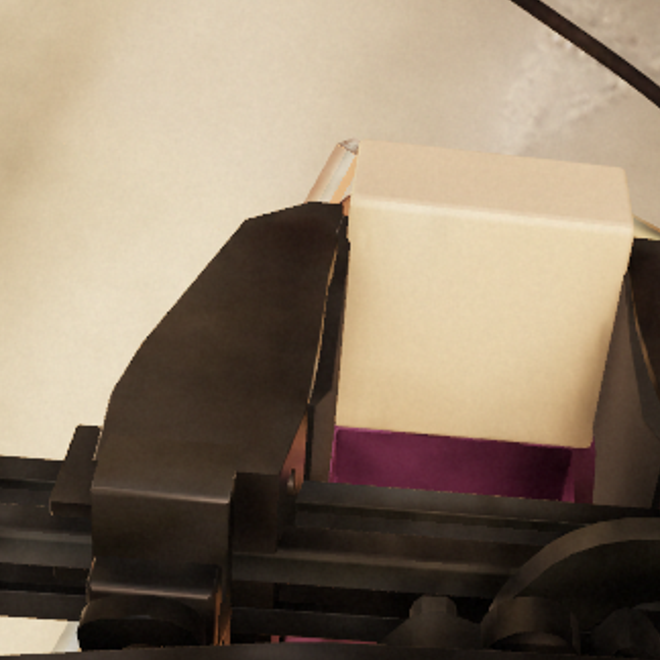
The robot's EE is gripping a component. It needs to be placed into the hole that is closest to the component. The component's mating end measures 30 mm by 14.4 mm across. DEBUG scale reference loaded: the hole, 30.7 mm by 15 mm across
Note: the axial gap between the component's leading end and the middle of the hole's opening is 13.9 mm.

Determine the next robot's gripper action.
Swing the component's rear end 7 deg toward the viewer, pivoting on its leading end. Then slide it straight in.

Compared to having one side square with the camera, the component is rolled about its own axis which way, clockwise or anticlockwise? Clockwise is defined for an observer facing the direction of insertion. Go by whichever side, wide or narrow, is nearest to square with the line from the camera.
anticlockwise
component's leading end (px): (463, 403)
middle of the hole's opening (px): (453, 482)
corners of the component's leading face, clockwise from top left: (342, 356), (584, 379), (590, 452), (332, 429)
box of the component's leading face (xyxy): [332, 356, 590, 452]
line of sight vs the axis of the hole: 42 deg
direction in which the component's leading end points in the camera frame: [-0.15, 0.82, 0.55]
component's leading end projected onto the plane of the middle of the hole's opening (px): (452, 480)
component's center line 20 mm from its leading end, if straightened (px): (481, 276)
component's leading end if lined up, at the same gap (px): (464, 405)
